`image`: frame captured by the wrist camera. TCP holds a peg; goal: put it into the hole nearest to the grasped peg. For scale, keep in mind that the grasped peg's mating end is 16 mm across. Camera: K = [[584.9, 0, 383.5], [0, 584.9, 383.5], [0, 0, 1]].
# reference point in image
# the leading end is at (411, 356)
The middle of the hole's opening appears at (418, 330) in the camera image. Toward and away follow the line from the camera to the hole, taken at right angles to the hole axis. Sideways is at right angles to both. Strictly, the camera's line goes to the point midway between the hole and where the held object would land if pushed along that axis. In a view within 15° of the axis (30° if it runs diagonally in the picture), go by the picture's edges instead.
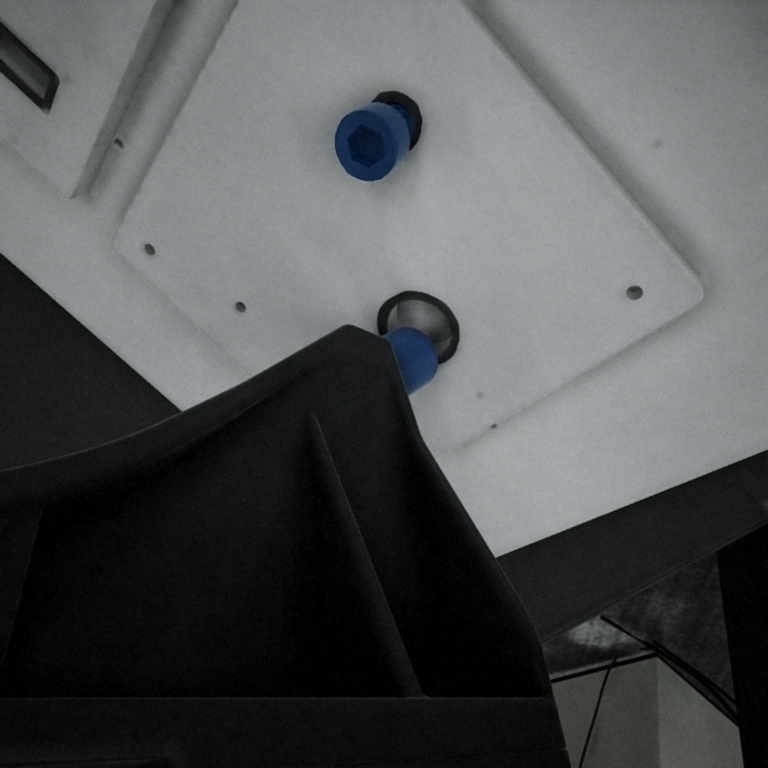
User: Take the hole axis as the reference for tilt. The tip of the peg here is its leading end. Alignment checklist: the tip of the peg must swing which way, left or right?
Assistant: left

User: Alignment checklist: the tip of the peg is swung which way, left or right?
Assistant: right

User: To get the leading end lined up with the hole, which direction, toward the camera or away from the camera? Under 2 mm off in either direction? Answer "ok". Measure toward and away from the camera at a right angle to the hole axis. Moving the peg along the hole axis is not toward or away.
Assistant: toward

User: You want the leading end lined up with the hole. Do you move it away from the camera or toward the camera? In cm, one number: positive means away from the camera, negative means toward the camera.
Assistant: -0.46

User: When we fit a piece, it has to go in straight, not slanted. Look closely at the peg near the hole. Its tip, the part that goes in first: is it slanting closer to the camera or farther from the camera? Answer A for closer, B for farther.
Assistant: B
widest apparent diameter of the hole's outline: 67 px
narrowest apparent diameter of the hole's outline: 55 px
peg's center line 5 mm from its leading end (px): (401, 362)
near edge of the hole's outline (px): (433, 305)
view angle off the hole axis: 34°
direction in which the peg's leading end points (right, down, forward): [0.53, -0.32, 0.79]
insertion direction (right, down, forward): [0.33, -0.55, 0.76]
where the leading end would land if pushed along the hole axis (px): (417, 346)
